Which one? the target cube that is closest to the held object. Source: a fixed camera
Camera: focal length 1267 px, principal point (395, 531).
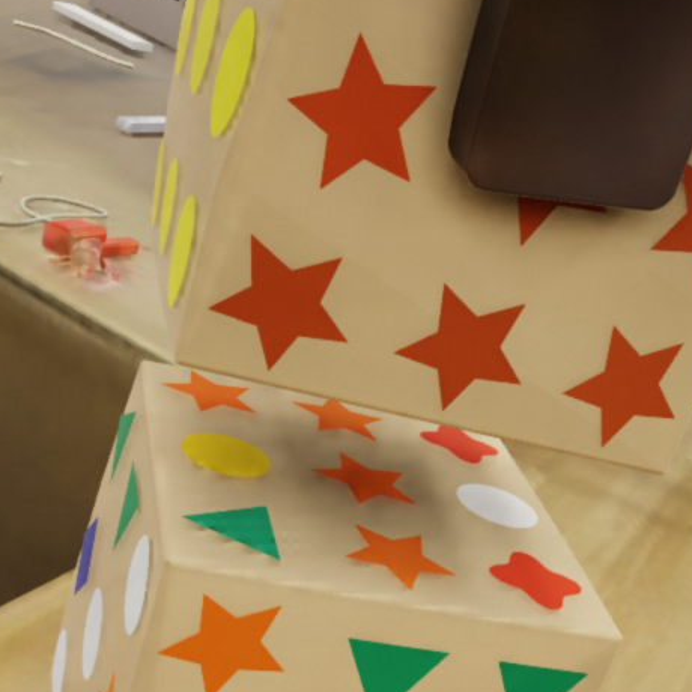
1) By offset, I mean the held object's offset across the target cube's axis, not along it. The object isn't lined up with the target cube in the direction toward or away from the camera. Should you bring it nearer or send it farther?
Farther
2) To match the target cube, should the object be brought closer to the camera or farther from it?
Farther
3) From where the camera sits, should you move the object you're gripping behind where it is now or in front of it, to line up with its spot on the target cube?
Behind
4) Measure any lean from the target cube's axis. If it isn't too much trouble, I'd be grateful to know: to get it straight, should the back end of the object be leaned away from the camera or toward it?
Toward
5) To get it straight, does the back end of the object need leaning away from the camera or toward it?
Toward the camera
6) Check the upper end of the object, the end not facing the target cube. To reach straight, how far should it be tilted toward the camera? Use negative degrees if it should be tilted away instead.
4.4°
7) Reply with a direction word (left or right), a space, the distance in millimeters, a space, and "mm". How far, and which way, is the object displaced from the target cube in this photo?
left 3.7 mm
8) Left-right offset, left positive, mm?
3.7 mm
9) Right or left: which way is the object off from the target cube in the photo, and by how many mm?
Left, 3.7 mm
